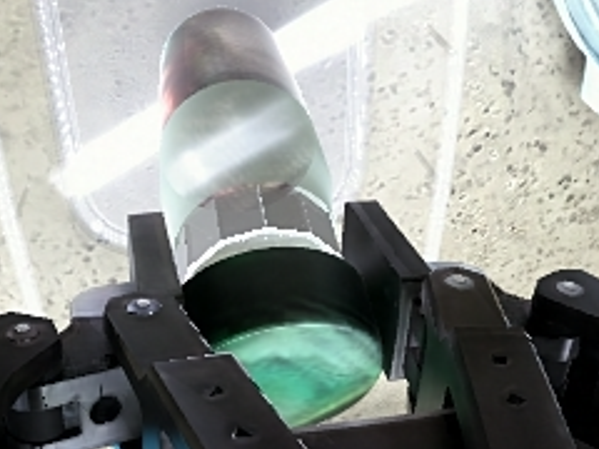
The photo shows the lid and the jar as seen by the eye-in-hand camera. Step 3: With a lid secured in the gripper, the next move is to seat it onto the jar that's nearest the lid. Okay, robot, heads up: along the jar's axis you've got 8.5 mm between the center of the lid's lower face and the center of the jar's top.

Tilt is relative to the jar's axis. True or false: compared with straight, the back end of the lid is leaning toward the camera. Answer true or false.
false

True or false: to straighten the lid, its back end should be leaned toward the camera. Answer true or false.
true

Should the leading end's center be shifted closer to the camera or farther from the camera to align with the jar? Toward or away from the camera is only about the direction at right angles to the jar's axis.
Farther

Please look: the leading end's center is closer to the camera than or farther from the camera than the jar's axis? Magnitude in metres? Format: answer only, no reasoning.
0.0030 m closer

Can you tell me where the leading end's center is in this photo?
(265, 313)

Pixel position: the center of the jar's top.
(264, 294)

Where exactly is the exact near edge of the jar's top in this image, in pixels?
(252, 229)

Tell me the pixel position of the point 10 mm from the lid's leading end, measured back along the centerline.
(273, 354)

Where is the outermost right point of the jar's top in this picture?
(348, 277)

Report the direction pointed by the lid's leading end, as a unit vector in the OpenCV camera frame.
[-0.04, -0.67, 0.74]

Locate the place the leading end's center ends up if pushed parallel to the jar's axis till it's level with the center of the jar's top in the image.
(260, 284)

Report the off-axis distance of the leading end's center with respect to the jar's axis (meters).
0.0030
